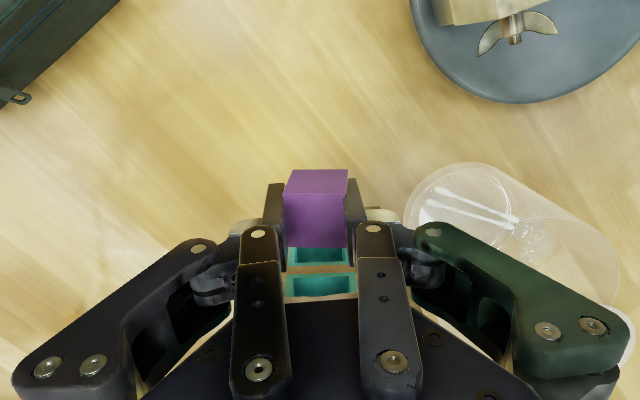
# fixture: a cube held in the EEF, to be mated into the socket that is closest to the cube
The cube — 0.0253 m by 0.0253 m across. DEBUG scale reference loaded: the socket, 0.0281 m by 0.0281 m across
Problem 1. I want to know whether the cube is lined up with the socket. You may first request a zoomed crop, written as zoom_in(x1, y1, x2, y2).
zoom_in(150, 140, 390, 380)
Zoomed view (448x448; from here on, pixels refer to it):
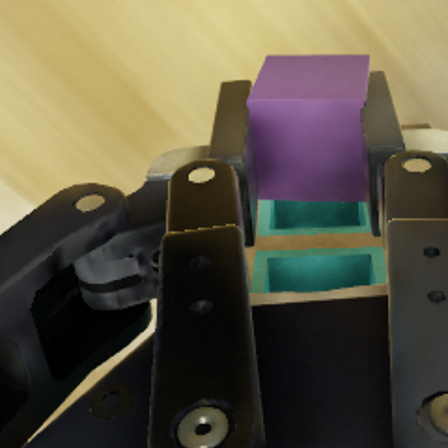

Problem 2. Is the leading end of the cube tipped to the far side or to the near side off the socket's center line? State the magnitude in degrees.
Far side, 4°

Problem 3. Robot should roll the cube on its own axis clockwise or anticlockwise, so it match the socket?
anticlockwise

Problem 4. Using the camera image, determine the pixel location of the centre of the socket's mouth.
(320, 287)

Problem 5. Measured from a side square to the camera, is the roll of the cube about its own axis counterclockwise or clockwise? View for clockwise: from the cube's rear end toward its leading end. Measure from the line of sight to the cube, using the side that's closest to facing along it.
Clockwise

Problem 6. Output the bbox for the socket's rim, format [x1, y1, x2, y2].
[261, 253, 381, 327]

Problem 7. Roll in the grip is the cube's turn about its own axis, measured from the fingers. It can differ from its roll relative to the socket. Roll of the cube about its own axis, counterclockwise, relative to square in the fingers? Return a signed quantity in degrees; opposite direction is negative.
-9

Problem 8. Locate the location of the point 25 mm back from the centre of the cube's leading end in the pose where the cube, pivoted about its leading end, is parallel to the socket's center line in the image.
(313, 74)

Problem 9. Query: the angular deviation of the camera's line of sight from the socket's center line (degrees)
53°

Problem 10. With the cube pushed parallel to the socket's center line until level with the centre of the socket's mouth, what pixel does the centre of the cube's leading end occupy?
(320, 277)

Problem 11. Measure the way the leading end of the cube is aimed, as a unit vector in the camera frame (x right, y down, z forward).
[0.05, 0.89, 0.45]

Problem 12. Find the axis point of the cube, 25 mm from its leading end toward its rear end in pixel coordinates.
(311, 77)

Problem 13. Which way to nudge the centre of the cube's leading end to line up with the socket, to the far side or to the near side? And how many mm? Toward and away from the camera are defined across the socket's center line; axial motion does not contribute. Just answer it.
Near side, 4.5 mm

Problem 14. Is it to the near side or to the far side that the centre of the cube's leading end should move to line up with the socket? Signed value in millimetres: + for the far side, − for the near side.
-4.5
